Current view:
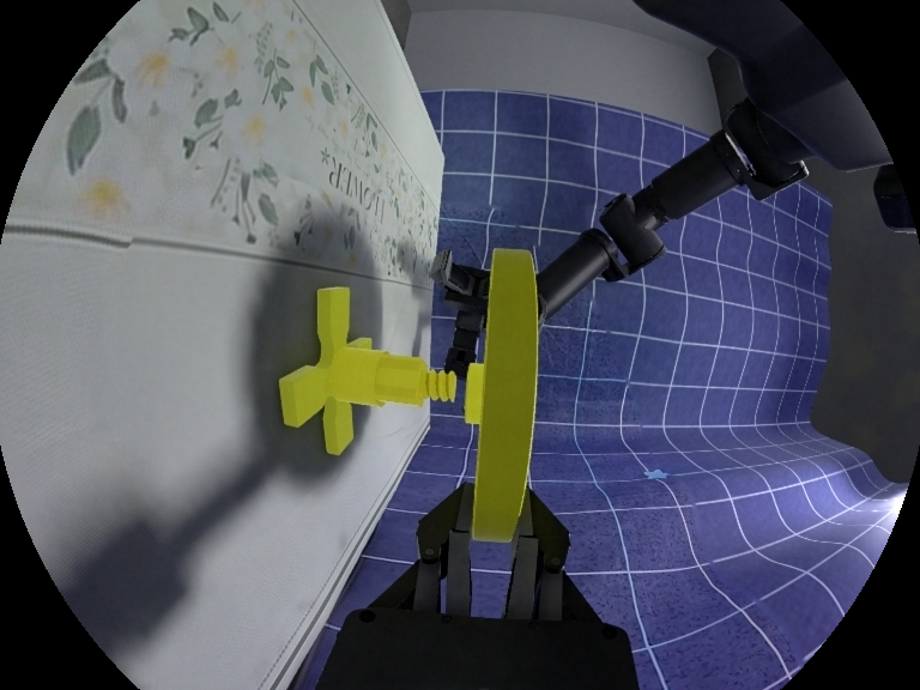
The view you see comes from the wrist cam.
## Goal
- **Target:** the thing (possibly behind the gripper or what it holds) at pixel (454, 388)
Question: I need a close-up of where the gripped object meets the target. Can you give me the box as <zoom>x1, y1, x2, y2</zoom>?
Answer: <zoom>410, 320, 530, 440</zoom>
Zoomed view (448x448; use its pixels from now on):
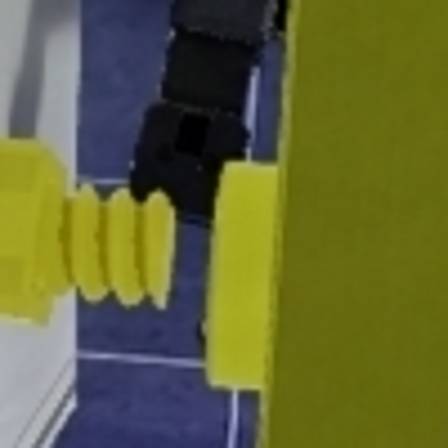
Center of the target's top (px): (167, 256)
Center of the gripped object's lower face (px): (218, 273)
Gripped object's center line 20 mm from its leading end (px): (327, 281)
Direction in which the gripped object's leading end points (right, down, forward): [-0.99, -0.06, 0.11]
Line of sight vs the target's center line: 84.6°
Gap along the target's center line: 10.1 mm
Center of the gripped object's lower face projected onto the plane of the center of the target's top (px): (163, 268)
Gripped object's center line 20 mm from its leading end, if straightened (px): (327, 284)
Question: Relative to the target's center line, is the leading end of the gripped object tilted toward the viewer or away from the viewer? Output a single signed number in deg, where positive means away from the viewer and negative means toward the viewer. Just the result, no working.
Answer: 1.5
